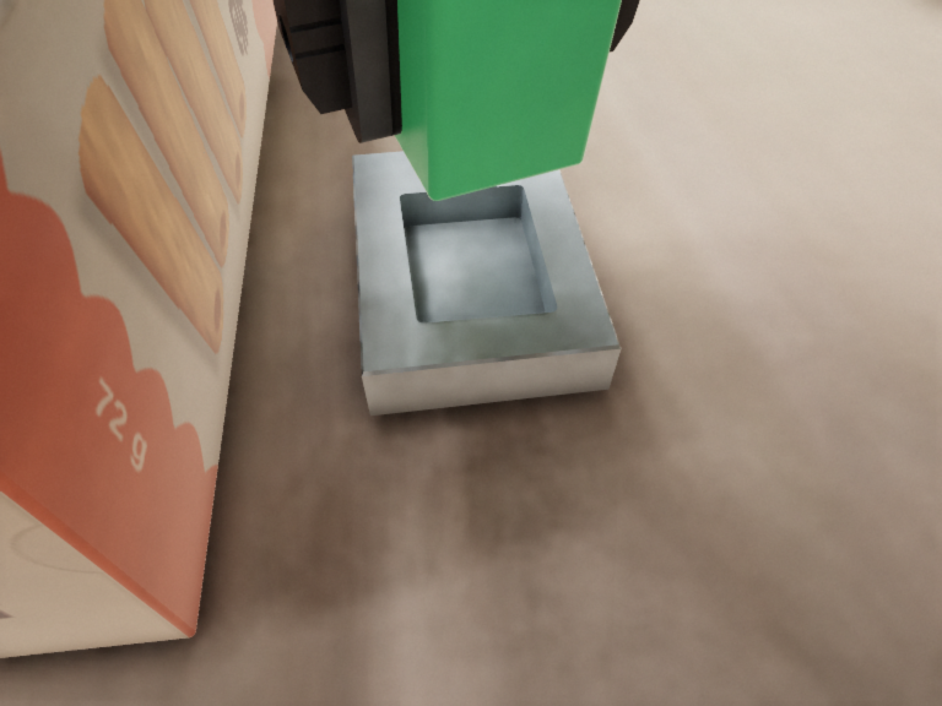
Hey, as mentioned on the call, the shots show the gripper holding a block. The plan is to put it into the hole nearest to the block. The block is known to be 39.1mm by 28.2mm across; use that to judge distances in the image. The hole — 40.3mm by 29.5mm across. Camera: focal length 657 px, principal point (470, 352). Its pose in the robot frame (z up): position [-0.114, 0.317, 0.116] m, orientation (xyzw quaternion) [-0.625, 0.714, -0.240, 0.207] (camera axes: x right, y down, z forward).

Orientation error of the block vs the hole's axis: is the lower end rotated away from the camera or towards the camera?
Away
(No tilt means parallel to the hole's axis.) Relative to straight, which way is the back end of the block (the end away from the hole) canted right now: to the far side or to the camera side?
Camera side
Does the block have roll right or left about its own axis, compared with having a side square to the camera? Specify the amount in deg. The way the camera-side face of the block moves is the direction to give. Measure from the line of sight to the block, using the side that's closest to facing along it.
Right, 24.1°
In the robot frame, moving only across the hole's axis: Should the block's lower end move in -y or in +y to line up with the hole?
-y
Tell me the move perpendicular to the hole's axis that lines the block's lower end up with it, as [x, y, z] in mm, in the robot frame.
[0.4, -2.1, 0.0]
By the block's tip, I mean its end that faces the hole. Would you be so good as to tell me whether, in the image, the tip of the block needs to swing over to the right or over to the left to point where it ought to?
It needs to swing 2.1° over to the right.
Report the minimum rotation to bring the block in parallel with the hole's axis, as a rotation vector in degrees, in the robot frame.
[-1, 5, 0]
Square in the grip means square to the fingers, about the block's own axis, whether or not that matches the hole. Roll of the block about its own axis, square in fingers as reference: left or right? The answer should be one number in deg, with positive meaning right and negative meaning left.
1.5
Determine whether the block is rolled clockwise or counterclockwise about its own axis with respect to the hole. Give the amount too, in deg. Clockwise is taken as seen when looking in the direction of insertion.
Counterclockwise, 15.5°
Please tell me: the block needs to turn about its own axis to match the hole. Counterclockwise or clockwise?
Clockwise
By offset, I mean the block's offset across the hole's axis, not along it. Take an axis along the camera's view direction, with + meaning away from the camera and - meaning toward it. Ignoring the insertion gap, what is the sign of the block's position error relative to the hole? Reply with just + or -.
-
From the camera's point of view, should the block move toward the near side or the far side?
Toward the far side.
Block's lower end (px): (463, 113)
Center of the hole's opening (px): (473, 248)
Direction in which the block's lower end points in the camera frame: [-0.04, 0.53, 0.85]
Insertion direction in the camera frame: [0.00, 0.60, 0.80]
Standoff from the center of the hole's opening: 33 mm
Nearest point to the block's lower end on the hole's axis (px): (474, 111)
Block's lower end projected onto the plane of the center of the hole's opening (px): (463, 250)
